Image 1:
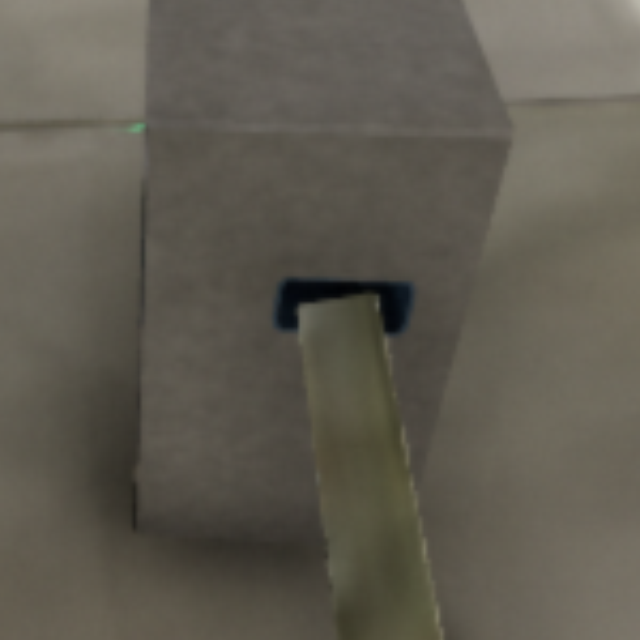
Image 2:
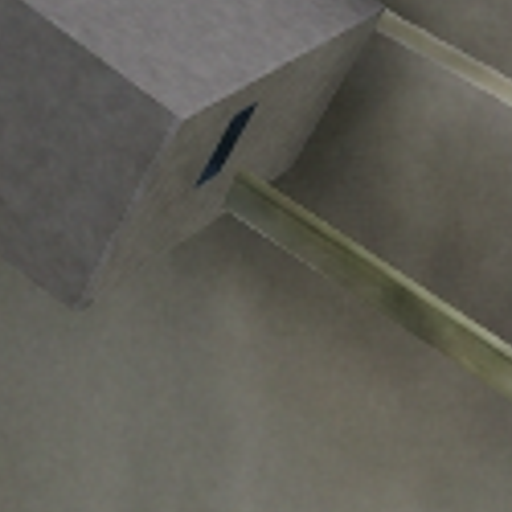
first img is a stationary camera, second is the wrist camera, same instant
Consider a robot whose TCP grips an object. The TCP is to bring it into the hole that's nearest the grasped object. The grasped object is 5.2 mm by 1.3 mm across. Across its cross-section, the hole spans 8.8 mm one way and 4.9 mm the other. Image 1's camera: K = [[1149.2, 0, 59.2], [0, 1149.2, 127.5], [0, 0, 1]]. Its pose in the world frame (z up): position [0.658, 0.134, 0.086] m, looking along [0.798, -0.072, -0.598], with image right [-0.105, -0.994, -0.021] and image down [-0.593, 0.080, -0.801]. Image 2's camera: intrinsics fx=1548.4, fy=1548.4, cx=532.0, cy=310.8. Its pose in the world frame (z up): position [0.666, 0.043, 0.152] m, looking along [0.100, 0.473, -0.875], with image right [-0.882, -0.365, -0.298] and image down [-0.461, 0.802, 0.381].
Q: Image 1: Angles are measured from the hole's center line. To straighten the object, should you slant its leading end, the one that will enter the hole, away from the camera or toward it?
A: away
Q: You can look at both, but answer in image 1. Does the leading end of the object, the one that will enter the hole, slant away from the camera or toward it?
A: toward
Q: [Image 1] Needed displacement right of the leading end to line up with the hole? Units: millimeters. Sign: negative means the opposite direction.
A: 0
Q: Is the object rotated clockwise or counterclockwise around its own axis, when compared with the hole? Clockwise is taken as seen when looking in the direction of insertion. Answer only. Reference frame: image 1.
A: Counterclockwise
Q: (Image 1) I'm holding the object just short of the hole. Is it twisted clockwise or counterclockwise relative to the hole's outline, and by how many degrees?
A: Counterclockwise, 18 degrees.
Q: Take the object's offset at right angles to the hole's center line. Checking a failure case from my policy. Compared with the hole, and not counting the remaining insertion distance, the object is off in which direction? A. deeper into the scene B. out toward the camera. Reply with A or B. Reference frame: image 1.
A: B
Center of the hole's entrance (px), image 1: [343, 307]
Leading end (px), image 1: [337, 305]
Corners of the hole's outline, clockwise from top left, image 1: [282, 279], [413, 284], [401, 333], [276, 328]
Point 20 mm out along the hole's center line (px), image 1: [386, 565]
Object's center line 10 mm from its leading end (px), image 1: [357, 436]
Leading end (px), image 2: [231, 187]
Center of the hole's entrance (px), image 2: [226, 145]
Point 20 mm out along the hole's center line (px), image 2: [398, 273]
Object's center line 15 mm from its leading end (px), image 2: [368, 279]
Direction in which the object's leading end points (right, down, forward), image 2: [-0.83, -0.56, -0.05]
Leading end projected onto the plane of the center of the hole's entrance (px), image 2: [202, 166]
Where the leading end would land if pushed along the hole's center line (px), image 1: [331, 269]
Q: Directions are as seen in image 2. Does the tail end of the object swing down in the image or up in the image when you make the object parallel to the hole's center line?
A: Down
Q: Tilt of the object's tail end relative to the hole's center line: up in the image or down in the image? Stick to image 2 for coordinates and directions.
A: Up
